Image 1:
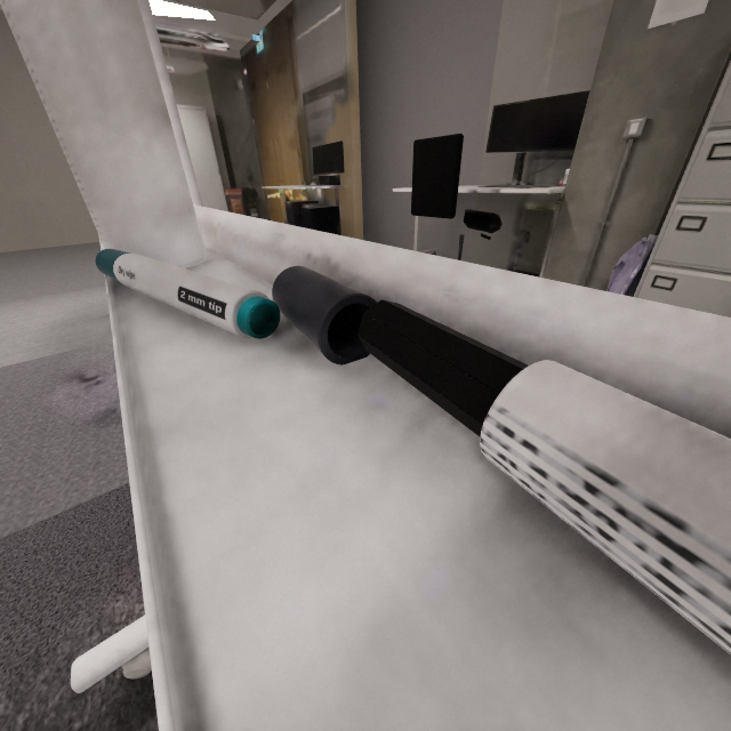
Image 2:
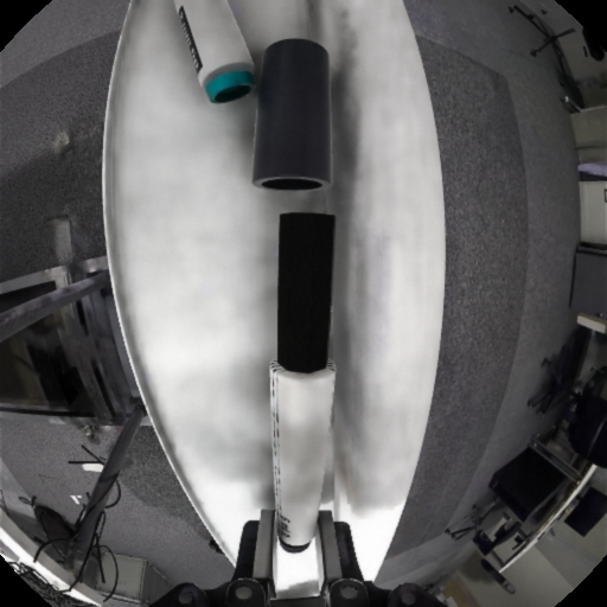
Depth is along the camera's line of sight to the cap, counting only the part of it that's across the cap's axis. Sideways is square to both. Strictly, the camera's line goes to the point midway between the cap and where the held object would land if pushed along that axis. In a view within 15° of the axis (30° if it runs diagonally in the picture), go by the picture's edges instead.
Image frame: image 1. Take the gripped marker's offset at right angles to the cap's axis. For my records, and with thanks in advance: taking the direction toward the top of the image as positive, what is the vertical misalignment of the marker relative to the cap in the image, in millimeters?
+4.9 mm
